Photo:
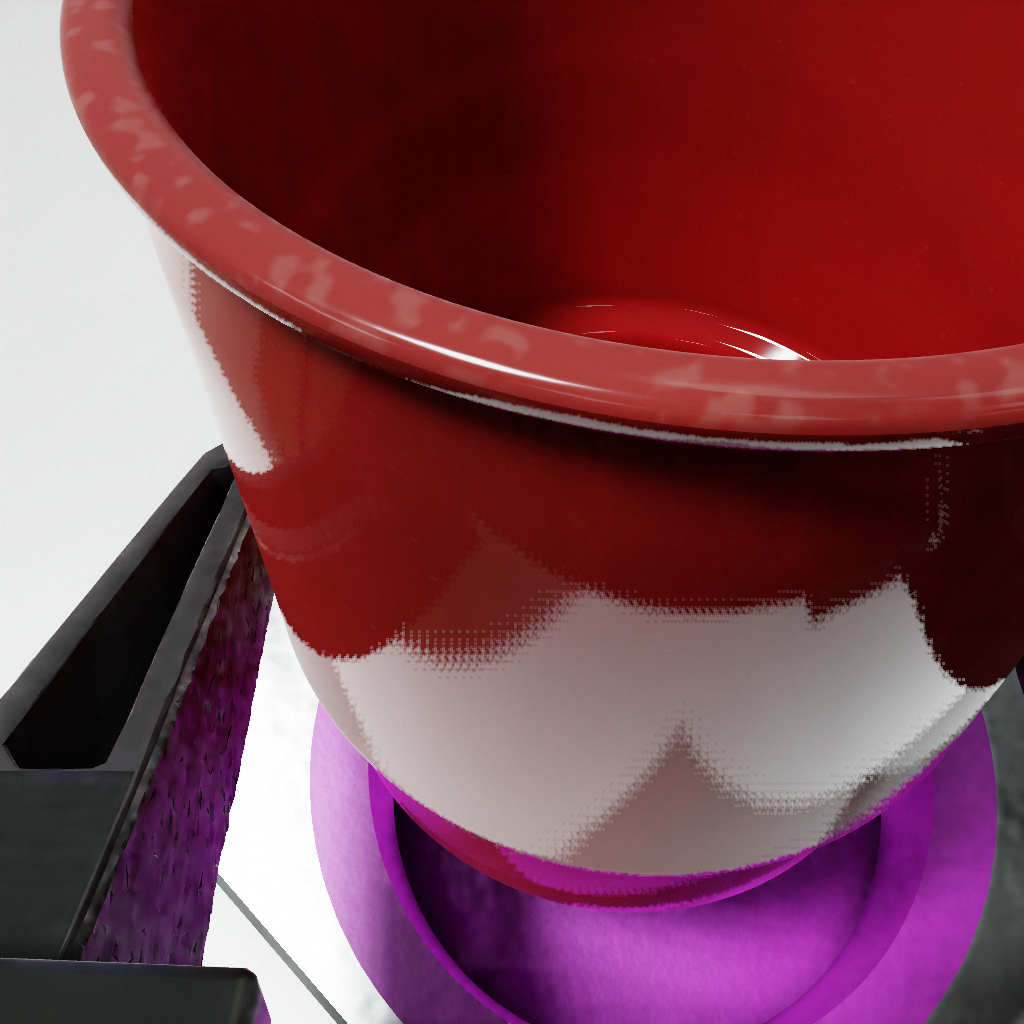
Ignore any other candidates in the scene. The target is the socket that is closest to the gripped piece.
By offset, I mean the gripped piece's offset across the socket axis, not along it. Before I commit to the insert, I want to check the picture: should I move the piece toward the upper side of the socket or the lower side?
Move it toward the lower side in the picture.
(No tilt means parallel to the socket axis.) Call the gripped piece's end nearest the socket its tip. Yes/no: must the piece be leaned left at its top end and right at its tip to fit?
yes
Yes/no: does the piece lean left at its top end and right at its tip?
no
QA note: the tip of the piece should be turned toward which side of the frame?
Right
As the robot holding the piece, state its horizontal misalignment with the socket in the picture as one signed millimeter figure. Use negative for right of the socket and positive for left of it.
+4.9 mm
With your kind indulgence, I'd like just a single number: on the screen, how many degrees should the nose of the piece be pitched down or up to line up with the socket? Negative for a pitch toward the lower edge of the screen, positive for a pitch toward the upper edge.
+14°
